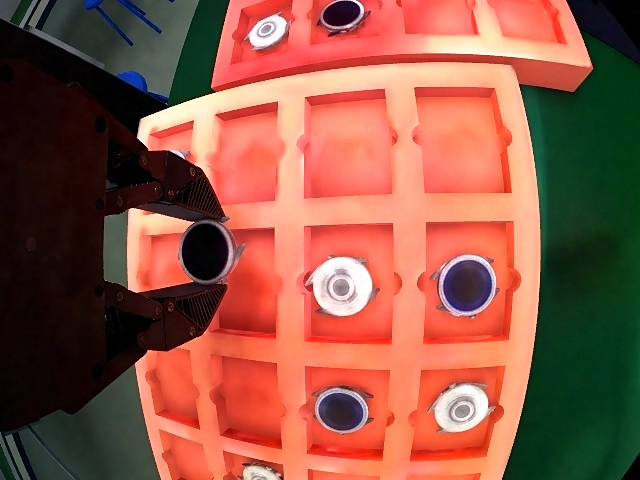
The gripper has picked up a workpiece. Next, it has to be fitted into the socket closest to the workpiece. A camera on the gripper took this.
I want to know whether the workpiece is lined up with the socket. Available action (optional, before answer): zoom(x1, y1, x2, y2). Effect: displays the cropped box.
zoom(60, 70, 360, 370)
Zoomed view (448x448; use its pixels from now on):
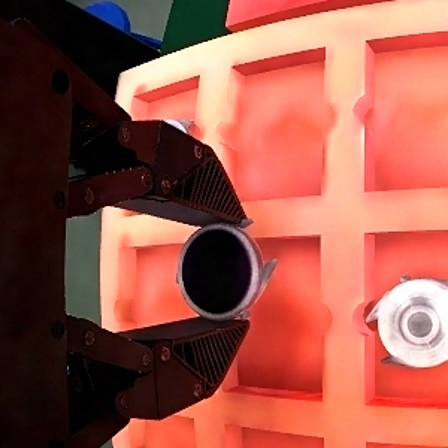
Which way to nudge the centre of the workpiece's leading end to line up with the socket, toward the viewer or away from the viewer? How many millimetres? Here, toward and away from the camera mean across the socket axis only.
Toward, 1 mm
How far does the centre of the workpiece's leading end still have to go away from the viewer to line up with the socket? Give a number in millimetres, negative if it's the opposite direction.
-1
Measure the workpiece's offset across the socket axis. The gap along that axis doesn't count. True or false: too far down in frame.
False
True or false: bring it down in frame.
True
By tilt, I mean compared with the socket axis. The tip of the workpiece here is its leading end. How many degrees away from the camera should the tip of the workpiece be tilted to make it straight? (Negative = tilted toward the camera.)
-6°
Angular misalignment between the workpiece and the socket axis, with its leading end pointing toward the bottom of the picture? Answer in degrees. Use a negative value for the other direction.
0
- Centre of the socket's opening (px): [266, 318]
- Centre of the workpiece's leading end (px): [226, 271]
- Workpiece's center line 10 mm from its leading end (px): [214, 271]
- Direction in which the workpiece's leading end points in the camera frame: [0.16, 0.05, 0.99]
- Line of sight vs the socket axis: 31 degrees
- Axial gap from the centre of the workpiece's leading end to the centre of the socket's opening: 29 mm
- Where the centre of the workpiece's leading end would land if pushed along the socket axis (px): [260, 271]
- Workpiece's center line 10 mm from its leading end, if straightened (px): [212, 271]
